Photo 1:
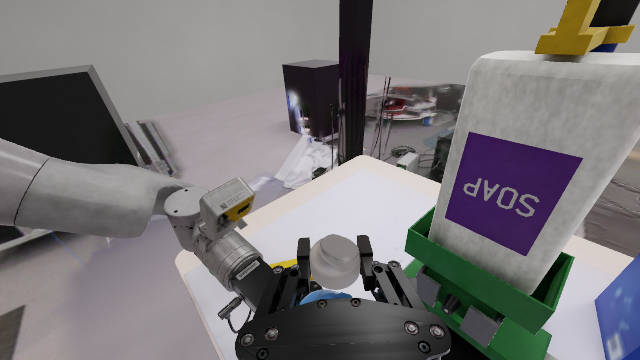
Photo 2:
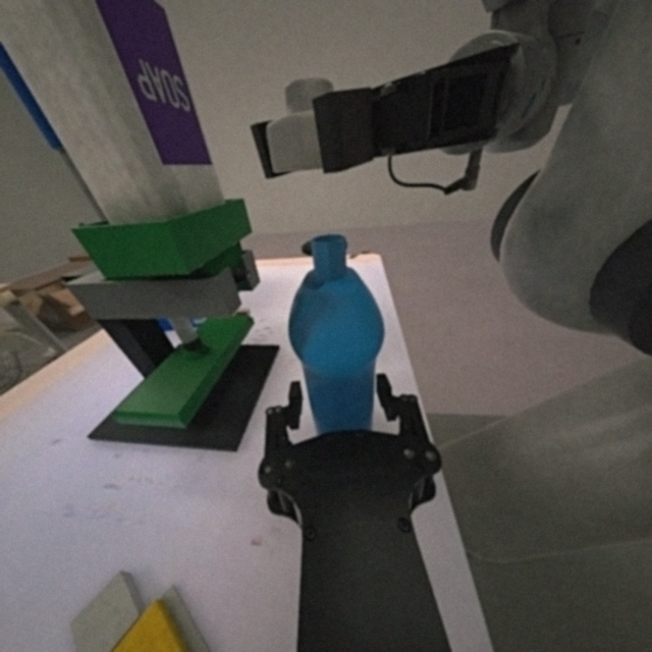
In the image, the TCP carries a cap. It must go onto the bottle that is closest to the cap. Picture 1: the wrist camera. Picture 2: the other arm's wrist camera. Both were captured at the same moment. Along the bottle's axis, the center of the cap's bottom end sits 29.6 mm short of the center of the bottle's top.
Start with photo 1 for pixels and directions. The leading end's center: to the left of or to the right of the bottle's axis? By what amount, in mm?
Left, 4.8 mm
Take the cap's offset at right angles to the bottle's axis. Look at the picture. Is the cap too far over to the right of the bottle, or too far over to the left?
left
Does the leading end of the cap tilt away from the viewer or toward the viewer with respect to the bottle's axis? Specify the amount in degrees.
Away, 1 deg
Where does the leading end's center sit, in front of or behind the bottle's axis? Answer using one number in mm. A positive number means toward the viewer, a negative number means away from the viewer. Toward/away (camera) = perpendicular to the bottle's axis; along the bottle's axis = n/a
-8.0
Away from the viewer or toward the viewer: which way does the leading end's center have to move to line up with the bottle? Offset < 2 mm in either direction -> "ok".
Toward
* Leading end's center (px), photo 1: [335, 267]
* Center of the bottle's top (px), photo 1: [343, 303]
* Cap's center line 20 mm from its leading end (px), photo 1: [334, 247]
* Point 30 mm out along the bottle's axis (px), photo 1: [342, 277]
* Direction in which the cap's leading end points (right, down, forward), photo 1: [0.06, 0.84, 0.55]
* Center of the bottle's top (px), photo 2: [328, 238]
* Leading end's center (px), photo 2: [315, 169]
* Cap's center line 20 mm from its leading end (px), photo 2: [309, 100]
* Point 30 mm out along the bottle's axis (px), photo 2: [322, 167]
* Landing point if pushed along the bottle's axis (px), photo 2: [321, 243]
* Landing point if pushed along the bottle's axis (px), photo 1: [336, 293]
